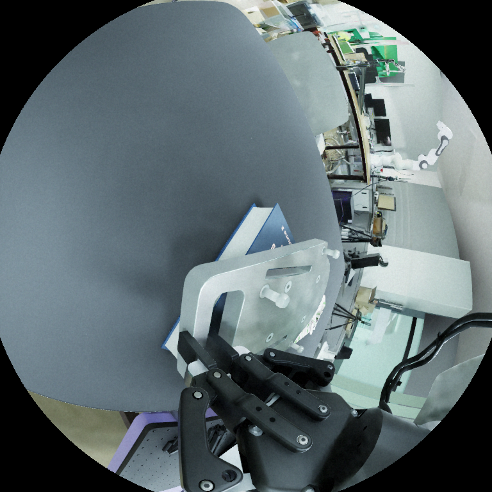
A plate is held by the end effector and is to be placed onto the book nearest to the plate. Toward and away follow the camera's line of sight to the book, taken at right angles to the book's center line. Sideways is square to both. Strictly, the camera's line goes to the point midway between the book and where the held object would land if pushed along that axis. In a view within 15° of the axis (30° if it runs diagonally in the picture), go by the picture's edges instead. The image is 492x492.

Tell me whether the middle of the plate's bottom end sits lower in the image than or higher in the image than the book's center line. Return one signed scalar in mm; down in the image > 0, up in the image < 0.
-10.9
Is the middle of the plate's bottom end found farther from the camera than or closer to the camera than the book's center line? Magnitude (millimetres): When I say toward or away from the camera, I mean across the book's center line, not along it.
Can't tell exactly from this view: somewhere between 23.0 mm closer and 10.0 mm closer. A closer look or another angle would help.
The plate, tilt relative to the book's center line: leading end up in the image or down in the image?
up
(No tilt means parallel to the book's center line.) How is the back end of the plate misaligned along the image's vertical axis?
Tilted down
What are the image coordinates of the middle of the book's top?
(265, 306)
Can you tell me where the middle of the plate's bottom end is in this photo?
(277, 303)
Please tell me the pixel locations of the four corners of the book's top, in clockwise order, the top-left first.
(277, 202), (307, 270), (253, 376), (177, 368)
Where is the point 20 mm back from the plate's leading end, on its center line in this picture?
(289, 310)
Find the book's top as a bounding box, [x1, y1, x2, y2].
[177, 202, 307, 376]
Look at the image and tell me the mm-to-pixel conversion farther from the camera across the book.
0.3
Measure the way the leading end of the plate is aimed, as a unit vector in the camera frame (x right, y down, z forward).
[-0.70, -0.26, 0.67]
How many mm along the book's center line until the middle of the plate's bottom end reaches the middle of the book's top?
24.6 mm
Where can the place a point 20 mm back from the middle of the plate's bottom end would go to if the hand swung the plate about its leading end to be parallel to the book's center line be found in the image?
(290, 308)
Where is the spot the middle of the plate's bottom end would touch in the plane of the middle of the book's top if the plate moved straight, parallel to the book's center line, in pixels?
(262, 297)
